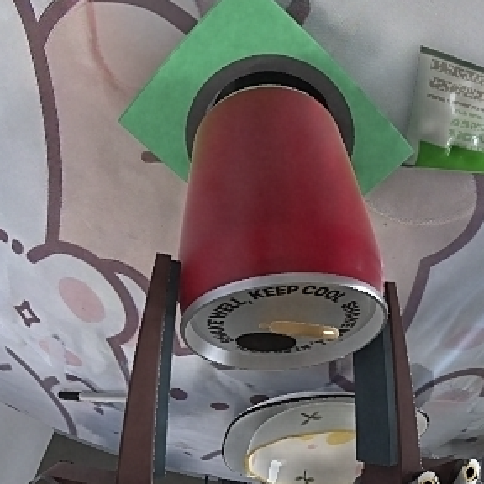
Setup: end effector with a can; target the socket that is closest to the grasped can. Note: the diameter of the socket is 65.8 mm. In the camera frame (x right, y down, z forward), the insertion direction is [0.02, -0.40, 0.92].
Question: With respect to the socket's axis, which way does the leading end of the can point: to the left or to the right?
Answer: Left
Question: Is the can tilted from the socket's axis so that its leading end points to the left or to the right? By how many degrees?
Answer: 7.0 degrees left
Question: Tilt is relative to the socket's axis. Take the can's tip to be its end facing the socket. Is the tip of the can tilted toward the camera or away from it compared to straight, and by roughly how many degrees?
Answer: Toward the camera, 18.1°
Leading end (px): (267, 147)
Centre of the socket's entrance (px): (269, 140)
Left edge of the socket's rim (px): (200, 133)
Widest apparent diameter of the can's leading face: 138 px
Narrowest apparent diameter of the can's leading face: 112 px
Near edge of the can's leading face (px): (277, 85)
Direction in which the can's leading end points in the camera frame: [-0.07, -0.67, 0.74]
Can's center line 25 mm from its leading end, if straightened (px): (264, 167)
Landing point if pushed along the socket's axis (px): (268, 139)
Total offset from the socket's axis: 0.6 mm
